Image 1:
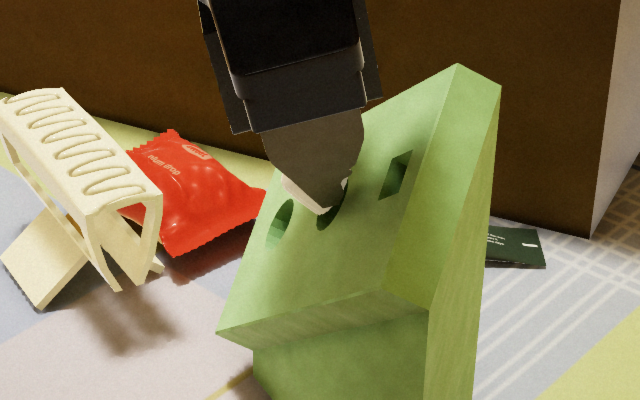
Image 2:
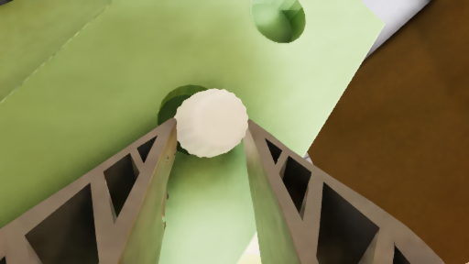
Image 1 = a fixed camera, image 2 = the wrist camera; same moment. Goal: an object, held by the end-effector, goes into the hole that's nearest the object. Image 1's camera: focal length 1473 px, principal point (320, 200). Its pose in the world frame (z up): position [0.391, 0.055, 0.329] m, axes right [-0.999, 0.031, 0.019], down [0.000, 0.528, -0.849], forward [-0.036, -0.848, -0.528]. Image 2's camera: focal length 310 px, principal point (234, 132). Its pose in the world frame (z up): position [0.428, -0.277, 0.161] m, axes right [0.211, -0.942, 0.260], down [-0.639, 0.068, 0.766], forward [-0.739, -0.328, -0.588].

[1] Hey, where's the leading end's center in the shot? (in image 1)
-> (331, 190)
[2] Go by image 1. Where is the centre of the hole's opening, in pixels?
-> (332, 202)
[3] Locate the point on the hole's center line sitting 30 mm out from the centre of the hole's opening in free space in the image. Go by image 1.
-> (237, 157)
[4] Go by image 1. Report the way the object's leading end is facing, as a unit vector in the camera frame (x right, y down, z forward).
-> [0.80, 0.49, 0.35]
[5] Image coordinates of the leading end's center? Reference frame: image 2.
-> (205, 125)
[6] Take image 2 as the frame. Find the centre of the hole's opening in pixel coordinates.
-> (194, 119)
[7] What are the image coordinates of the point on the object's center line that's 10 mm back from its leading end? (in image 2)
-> (216, 121)
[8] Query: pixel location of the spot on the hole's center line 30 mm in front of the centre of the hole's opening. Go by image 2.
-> (230, 75)
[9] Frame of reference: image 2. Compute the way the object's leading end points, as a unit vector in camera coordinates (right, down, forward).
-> [-0.31, 0.07, 0.95]
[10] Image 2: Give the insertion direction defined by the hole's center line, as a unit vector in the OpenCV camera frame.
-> [-0.30, 0.18, 0.94]
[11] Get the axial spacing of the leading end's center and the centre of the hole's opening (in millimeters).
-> 1
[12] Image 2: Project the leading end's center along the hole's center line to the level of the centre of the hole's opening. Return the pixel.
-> (204, 126)
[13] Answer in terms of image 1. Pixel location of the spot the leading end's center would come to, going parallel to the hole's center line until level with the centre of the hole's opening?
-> (335, 192)
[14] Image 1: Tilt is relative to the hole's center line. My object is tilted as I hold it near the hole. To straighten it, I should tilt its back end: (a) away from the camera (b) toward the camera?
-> a
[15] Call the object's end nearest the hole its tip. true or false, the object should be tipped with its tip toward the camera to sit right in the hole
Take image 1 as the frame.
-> true
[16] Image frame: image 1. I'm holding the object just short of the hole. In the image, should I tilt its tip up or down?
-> Up
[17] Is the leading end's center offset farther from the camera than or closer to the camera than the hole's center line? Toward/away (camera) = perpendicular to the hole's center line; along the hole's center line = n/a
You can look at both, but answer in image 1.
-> farther
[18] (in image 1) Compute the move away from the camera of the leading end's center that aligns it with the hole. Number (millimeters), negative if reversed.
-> -1
